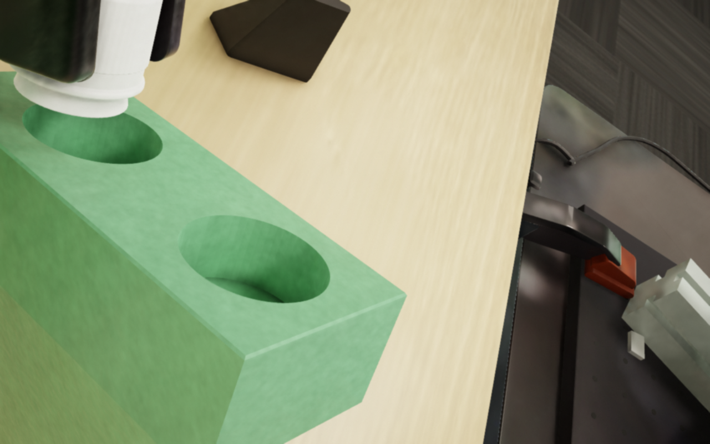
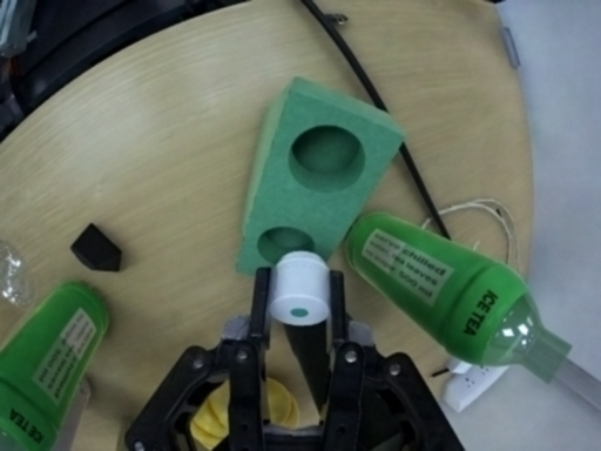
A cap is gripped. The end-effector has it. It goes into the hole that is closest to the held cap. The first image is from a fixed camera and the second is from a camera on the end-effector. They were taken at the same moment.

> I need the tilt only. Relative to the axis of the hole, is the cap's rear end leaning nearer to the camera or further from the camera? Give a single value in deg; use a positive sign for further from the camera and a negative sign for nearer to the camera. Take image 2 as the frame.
0

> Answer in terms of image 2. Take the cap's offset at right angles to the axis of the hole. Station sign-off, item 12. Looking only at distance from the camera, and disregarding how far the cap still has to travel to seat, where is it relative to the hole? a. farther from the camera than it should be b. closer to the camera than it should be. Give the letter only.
a

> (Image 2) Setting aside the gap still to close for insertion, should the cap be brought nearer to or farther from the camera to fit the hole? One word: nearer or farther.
nearer
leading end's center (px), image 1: [72, 93]
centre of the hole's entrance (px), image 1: [94, 130]
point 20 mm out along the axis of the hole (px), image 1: [110, 55]
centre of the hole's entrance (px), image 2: [286, 248]
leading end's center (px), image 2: [302, 266]
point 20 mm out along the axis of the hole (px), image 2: [282, 276]
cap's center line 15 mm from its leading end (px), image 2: [300, 289]
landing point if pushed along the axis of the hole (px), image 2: [303, 251]
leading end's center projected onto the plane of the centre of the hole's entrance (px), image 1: [63, 136]

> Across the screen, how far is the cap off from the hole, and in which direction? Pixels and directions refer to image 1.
6.7 mm to the left

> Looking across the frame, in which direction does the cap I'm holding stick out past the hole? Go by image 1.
To the left.

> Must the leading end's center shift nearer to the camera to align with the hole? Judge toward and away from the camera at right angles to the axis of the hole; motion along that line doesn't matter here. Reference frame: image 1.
no

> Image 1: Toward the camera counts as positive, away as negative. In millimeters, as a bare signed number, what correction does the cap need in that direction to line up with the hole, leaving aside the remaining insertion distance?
-7.2
